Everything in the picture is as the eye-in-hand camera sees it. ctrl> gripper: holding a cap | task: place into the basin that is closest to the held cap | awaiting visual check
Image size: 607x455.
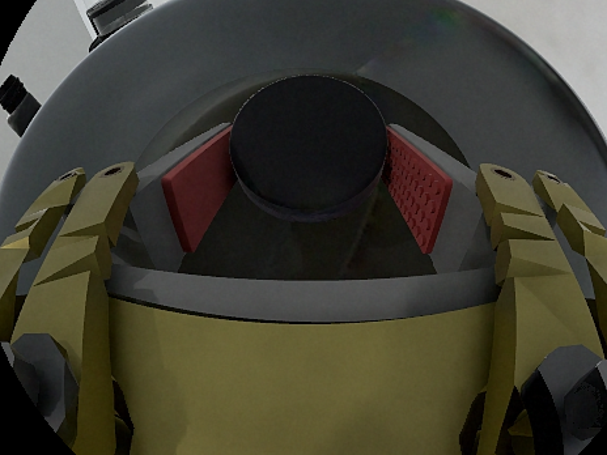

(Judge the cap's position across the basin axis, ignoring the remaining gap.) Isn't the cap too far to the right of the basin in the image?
Yes
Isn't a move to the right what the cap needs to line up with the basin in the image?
No
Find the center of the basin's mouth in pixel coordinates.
(282, 155)
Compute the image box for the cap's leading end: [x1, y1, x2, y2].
[235, 93, 382, 224]
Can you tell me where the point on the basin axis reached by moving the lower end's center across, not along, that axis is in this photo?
(280, 146)
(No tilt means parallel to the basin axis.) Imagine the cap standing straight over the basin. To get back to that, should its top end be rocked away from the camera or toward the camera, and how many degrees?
Away from the camera, 9 degrees.
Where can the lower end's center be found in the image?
(308, 149)
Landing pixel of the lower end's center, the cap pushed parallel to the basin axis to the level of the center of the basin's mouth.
(309, 159)
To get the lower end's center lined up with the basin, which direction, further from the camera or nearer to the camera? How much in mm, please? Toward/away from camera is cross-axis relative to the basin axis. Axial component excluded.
4 mm further
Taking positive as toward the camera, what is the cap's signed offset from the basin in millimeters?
+4 mm
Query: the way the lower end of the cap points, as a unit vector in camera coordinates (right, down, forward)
[-0.04, 0.29, 0.96]
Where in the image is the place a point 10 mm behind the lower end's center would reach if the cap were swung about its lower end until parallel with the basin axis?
(308, 133)
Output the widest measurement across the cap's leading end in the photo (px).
148
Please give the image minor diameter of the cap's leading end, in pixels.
130
